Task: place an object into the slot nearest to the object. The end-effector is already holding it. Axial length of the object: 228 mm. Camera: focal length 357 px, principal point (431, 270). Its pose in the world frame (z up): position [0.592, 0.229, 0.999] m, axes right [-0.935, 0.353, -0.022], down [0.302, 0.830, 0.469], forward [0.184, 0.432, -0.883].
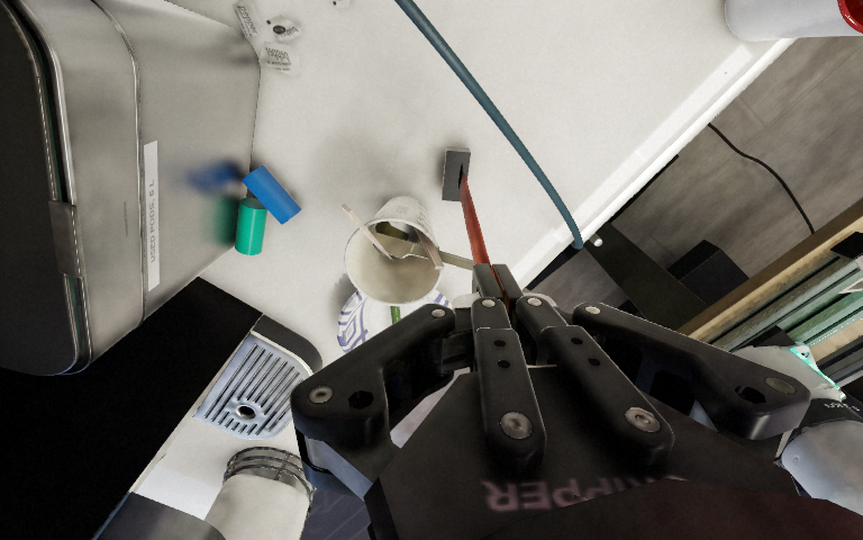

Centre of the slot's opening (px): (460, 176)
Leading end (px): (461, 184)
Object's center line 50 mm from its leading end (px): (465, 199)
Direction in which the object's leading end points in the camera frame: [0.01, -0.46, 0.89]
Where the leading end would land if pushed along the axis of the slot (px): (460, 178)
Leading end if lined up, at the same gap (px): (461, 182)
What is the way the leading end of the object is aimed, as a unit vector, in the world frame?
[0.01, 0.00, -1.00]
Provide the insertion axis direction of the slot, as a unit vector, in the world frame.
[0.00, 0.00, -1.00]
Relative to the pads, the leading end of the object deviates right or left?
Right
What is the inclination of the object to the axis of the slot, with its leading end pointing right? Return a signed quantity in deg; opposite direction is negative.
-1
